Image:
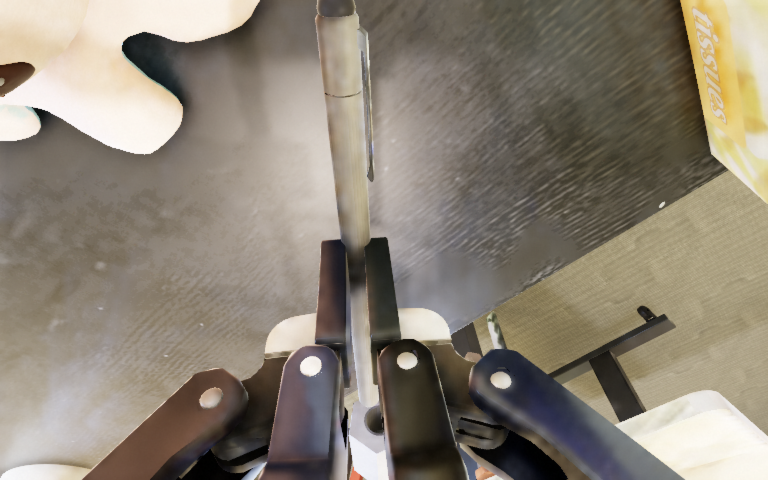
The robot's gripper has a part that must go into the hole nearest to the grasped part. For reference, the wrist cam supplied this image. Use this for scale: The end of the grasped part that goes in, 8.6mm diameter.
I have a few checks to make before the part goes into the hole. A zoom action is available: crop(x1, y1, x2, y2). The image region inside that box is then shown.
crop(310, 350, 440, 480)
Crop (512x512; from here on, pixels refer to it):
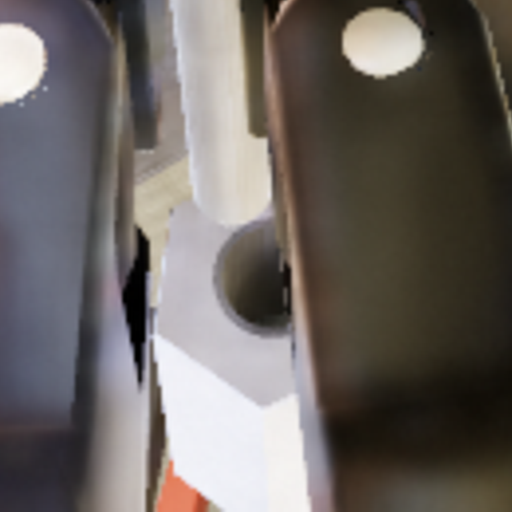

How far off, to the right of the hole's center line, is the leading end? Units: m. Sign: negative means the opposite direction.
-0.004

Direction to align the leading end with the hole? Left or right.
right

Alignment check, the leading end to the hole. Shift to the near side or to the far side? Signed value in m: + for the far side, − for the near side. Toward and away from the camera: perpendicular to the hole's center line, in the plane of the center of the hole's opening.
+0.005

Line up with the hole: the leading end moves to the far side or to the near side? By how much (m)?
0.005 m to the far side

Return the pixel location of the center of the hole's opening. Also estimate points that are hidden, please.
(274, 275)

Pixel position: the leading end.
(233, 191)

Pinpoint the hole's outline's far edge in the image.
(271, 225)

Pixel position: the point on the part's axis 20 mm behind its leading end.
(224, 91)

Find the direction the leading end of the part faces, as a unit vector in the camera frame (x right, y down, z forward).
[0.02, 0.75, 0.66]

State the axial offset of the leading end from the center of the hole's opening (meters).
0.031

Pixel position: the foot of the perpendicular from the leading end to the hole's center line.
(268, 144)

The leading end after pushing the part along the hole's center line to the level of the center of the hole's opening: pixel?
(243, 321)

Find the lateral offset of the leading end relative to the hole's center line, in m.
0.007
